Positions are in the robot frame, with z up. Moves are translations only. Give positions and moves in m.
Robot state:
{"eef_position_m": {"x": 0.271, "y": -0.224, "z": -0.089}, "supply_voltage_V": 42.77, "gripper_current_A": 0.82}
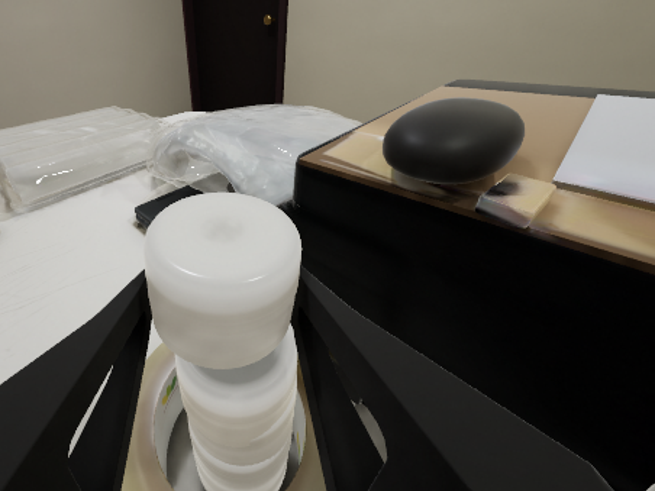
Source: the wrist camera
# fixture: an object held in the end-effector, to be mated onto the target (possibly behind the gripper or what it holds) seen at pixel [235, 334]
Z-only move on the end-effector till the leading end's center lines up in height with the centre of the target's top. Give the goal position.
{"x": 0.271, "y": -0.224, "z": -0.111}

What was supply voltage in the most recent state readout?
42.77 V

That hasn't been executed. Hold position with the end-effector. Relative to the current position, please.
{"x": 0.000, "y": 0.000, "z": 0.000}
